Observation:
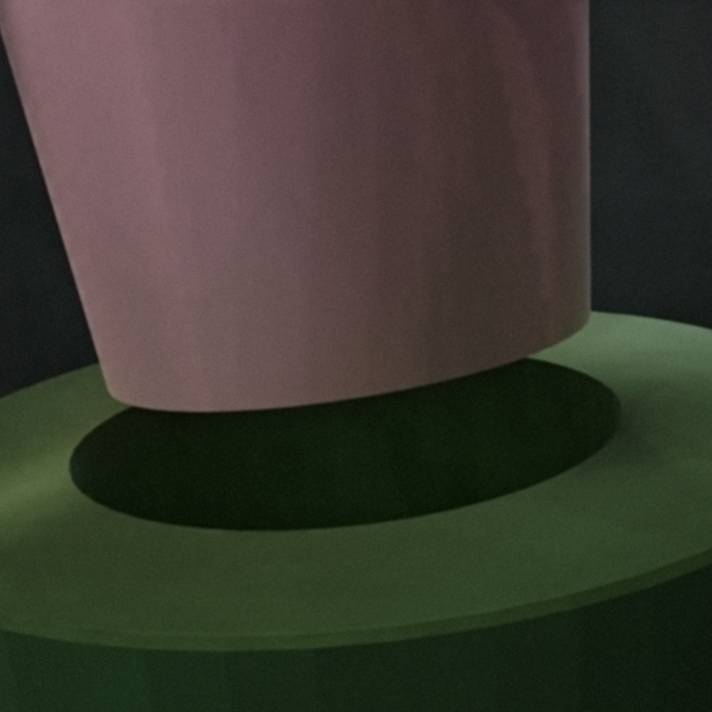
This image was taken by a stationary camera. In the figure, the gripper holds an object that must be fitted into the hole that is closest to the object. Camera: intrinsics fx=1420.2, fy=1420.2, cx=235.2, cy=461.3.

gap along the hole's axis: 0.7 cm
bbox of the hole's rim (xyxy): [68, 349, 620, 530]
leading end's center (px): (344, 344)
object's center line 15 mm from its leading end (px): (319, 180)
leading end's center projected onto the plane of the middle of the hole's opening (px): (352, 418)
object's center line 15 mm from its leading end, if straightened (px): (327, 181)
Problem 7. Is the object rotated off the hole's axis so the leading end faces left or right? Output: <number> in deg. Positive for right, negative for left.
3
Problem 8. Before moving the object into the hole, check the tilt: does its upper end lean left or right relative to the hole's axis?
left
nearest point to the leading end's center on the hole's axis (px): (332, 351)
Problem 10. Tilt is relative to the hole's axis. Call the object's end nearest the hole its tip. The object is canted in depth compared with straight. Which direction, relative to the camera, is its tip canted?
Toward the camera
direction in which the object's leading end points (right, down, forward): [0.17, 0.95, 0.26]
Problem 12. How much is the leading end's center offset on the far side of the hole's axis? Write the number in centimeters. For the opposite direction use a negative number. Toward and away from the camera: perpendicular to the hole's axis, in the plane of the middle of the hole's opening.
0.2
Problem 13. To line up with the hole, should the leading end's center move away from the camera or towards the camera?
towards
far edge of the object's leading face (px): (340, 305)
